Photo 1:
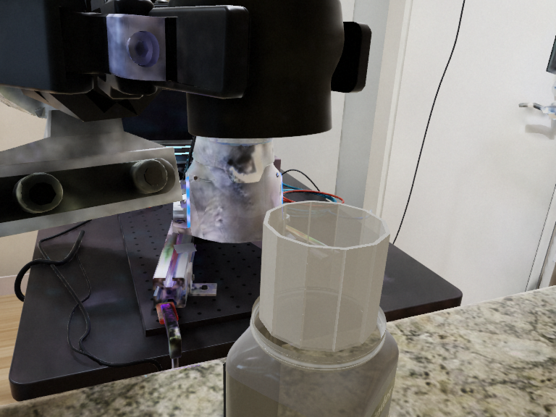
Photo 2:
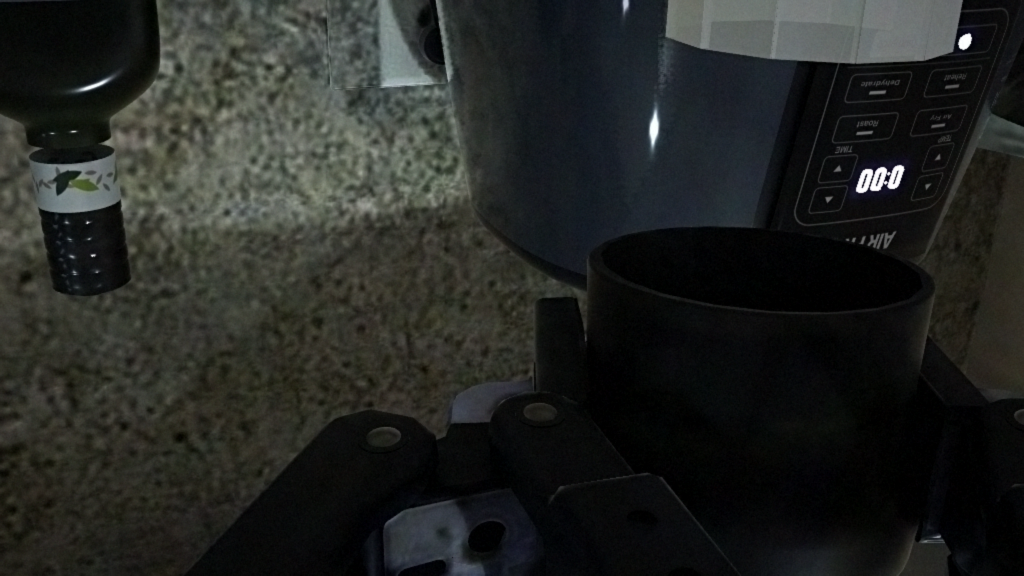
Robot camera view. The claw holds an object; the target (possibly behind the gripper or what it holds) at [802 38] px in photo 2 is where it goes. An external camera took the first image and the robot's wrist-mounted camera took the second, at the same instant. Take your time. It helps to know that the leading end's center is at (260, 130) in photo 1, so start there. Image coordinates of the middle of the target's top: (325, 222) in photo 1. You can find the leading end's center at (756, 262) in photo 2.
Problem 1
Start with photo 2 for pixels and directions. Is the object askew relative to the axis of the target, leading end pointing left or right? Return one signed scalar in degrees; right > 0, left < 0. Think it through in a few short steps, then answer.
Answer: Leading end at (756, 262)
30 mm back along its center line: (738, 458)
If it were straight, that would be at (733, 448)
The difference has a component of 6.1 px right
At about 6.92 px/mm, that's 6.1 / 6.92 = 0.9 mm
Its rear end leans asin(0.9 / 30) = 2° that way, so its leading end points left
So: -2
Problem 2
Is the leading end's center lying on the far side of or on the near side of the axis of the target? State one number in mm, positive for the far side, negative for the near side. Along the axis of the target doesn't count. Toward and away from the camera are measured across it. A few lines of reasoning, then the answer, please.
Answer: Photo 2: leading end at (756, 262), target at (802, 38)
Photo 1: leading end at (260, 130), target at (325, 222)
Let g be the gap along the axis, d the offset away from photo 2's camera, and s the offset to the right in photo 2
s ≈ -2.4 mm
In photo 2 it looks 30.3 mm out along the axis: 0.99 g - 0.14 d = 30.3
In photo 1 it looks -24.2 mm across the axis (right is positive): 0.92 d + 0.39 s = -24.2
Solving: g = 27.0 mm, d = -25.3 mm
So: -25.3
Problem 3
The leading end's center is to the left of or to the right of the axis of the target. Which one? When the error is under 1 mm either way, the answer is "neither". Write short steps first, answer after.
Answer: Leading end at (756, 262), target at (802, 38)
Gap along the axis ≈ 27.0 mm
Pushed straight on, it lands at (781, 65)
Its miss has a component of 17.9 px left
Scale that way ≈ 7.42 px/mm
Offset = 17.9 / 7.42 = 2.4 mm
So: Left
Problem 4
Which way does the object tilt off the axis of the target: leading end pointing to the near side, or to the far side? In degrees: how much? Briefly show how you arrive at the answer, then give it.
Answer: Leading end at (756, 262)
30 mm back along its center line: (738, 458)
If it were straight, that would be at (733, 448)
The difference has a component of 10.1 px to the near side
At about 3.49 px/mm, that's 10.1 / 3.49 = 2.9 mm
Its rear end leans asin(2.9 / 30) = 6° that way, so its leading end points to the far side
So: 6° to the far side
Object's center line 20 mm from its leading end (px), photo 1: (259, 66)
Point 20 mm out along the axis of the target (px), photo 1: (331, 162)
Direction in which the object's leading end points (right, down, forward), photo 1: [0.01, 0.96, 0.28]
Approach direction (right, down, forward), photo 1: [-0.05, 0.94, 0.35]
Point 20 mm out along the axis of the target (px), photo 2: (785, 167)
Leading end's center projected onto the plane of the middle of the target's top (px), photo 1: (257, 207)
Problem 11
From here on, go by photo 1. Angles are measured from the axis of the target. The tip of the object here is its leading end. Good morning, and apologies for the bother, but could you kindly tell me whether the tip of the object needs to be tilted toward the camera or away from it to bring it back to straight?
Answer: Away
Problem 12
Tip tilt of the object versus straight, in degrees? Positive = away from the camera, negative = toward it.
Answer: -4°
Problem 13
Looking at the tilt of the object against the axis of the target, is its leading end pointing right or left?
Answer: Right
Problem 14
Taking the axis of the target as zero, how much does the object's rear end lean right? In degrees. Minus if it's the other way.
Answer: -4
